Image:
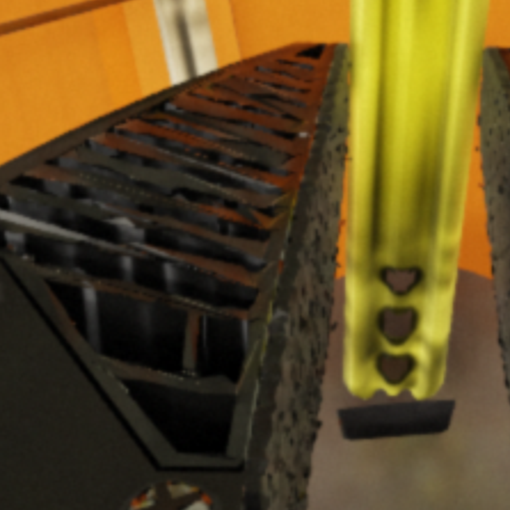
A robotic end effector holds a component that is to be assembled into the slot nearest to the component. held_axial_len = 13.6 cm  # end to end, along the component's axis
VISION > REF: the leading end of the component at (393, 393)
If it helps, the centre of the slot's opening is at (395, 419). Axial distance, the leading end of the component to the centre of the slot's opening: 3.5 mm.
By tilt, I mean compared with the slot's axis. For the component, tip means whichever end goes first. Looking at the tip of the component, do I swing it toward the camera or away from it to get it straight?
Toward
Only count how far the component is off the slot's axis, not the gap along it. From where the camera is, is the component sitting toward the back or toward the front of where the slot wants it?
back
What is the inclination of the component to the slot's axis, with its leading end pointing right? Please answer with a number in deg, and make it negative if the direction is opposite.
-10
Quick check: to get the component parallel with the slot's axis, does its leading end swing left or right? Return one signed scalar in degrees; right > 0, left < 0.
+10
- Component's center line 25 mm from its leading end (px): (399, 295)
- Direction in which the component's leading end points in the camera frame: [-0.09, 0.67, 0.73]
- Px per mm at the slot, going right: 7.4
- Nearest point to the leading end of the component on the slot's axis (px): (391, 407)
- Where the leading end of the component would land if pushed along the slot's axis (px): (397, 405)
